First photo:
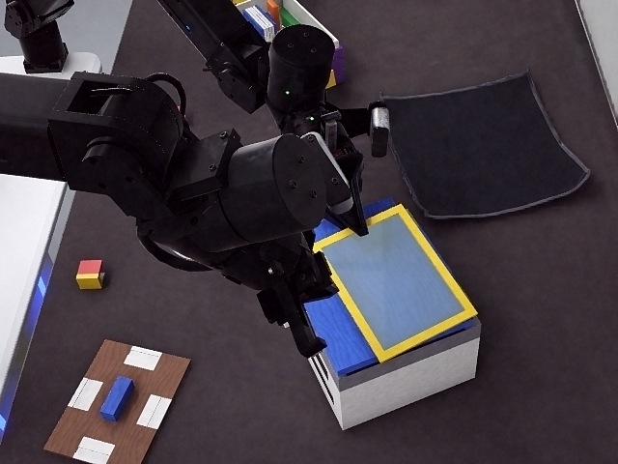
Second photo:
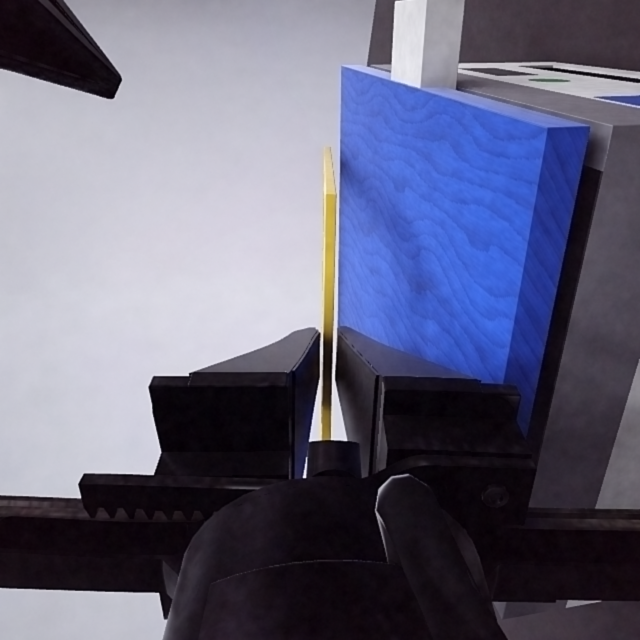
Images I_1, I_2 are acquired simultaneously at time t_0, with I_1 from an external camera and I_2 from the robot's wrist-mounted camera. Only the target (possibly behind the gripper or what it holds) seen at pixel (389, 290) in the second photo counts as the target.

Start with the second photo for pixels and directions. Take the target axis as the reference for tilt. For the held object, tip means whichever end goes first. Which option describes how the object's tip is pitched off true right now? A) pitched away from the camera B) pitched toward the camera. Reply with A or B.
B
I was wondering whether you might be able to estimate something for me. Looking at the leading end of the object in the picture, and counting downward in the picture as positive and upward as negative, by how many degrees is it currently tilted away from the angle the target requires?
+5°
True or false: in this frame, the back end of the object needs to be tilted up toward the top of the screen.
False
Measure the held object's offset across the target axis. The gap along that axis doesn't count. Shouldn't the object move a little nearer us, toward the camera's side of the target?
Yes
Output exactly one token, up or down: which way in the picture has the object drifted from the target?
up
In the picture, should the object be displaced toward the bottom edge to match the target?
Yes
